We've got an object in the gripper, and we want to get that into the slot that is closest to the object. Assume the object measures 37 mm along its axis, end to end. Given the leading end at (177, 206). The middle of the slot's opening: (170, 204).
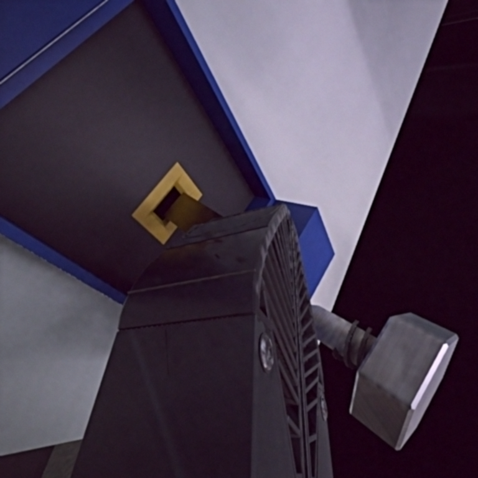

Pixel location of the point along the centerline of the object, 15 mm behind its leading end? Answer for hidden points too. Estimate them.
(198, 221)
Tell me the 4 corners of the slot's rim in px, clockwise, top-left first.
(176, 182), (187, 196), (164, 225), (151, 212)
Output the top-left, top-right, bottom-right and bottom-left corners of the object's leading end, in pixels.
(183, 191), (190, 198), (171, 221), (163, 215)
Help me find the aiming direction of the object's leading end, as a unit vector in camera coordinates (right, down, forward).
[-0.62, -0.40, 0.68]
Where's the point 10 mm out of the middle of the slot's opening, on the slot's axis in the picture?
(187, 208)
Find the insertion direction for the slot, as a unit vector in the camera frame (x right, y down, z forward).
[-0.73, -0.24, 0.64]
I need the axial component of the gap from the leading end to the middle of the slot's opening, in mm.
1.4 mm
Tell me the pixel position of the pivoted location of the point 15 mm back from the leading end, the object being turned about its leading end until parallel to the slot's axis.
(203, 214)
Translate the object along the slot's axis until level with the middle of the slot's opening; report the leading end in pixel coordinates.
(174, 206)
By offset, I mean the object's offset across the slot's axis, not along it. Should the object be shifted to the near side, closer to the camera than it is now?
Yes
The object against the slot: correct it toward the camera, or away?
toward the camera
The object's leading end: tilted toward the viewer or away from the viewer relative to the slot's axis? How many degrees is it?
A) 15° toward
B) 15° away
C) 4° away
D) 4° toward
C
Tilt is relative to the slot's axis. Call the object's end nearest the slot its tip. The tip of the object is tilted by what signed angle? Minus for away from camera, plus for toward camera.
-4°
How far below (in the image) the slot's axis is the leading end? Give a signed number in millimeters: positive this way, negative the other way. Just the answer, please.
0.4
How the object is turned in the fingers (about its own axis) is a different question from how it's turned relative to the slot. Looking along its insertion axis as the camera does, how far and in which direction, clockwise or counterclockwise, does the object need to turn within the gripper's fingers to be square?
It needs to turn 8° clockwise in the fingers.
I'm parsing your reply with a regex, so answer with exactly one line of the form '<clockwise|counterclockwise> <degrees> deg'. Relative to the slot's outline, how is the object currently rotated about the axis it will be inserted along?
counterclockwise 6 deg
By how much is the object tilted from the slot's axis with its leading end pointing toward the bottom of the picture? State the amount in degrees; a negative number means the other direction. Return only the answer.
-11
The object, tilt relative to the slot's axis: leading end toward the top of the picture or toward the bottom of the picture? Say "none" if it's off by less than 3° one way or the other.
up
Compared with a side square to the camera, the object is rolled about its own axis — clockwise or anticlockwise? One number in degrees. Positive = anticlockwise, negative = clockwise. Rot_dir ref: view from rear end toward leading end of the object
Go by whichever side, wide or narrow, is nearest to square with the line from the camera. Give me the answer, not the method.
-6
